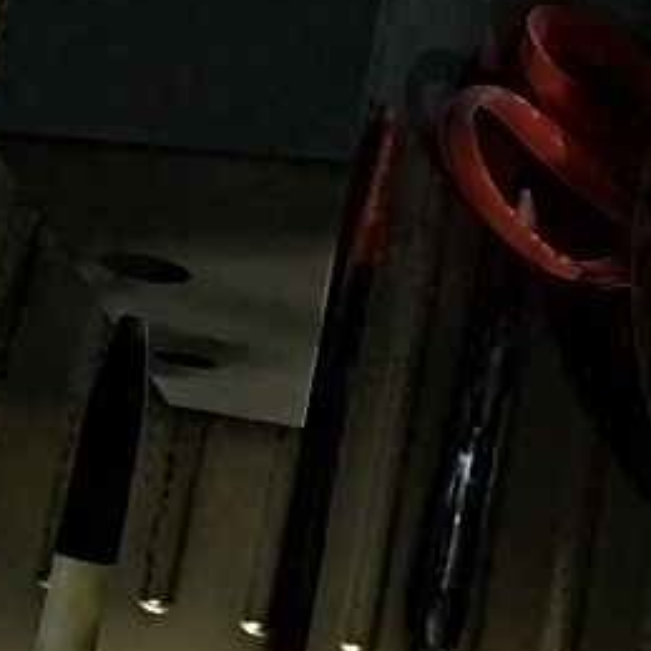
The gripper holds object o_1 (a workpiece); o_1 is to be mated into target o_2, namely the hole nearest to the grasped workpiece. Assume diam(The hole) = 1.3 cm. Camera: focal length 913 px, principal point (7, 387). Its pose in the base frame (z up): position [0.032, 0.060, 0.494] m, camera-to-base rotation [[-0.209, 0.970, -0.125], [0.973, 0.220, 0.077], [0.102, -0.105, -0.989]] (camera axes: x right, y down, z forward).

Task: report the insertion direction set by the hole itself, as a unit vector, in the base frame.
[-1.00, 0.00, 0.00]
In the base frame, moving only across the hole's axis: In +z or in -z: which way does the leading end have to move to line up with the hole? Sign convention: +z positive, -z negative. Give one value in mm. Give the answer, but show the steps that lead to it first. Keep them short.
Move right ≈ -0.1 mm, along [0.00, 0.98, 0.20]
Move away from the camera ≈ -1.7 mm, along [0.00, 0.20, -0.98]
z: -0.1 × 0.2 + -1.7 × -0.98 = 1.6 mm
Final answer: 1.6
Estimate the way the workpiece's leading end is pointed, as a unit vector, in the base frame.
[-1.00, 0.00, 0.03]
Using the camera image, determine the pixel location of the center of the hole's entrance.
(143, 268)
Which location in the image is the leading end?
(134, 318)
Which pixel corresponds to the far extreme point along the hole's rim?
(141, 281)
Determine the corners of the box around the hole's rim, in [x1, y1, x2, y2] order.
[97, 252, 190, 283]
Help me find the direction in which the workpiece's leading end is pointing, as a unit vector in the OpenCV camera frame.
[0.21, -0.97, 0.10]
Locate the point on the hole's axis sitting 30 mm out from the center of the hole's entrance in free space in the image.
(100, 481)
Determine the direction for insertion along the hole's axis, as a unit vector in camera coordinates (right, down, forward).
[0.21, -0.97, 0.12]
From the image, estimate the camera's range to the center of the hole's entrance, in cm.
12.9 cm
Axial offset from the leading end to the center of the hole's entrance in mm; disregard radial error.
6.7 mm
